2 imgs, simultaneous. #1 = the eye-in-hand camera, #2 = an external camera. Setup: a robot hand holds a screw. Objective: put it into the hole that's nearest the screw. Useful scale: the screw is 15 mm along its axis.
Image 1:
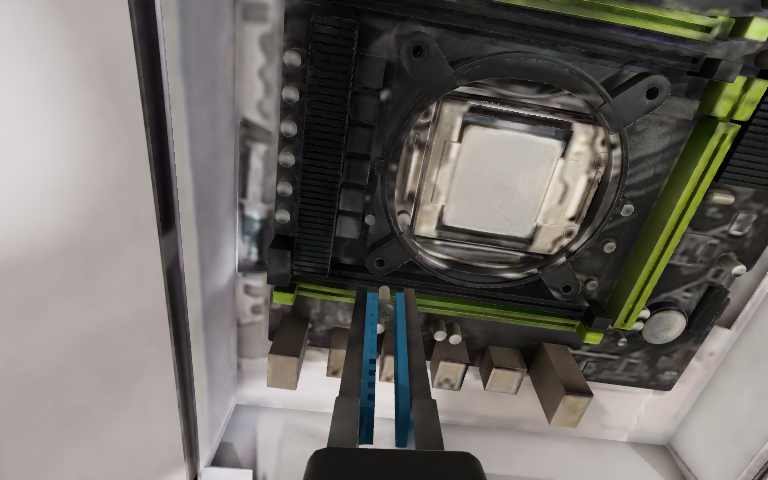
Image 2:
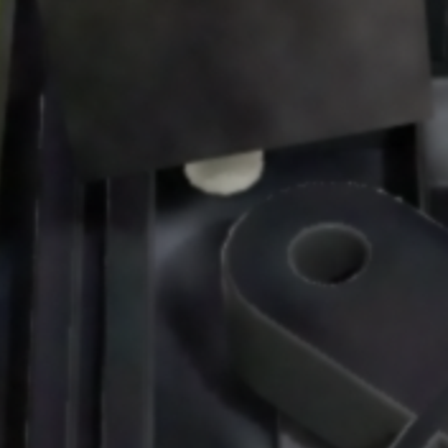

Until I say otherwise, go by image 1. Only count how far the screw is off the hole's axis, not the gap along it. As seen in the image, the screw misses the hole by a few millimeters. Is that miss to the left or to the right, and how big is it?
To the right, 1.8 mm
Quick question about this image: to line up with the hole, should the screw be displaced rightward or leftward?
It should be displaced leftward.
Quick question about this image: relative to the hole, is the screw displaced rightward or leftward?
It's displaced rightward.
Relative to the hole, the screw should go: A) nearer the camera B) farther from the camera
A
